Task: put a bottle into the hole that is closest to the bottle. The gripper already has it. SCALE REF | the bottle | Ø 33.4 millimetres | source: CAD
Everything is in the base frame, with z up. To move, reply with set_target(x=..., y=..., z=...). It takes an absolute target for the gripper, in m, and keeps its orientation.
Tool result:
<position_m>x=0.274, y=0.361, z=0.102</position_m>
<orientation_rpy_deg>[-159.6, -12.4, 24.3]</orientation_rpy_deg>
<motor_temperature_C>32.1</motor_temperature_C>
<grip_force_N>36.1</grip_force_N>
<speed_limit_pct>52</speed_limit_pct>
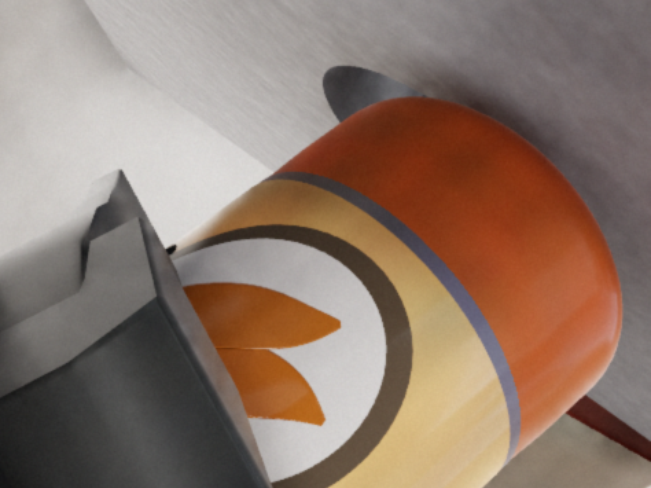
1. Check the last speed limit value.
52%
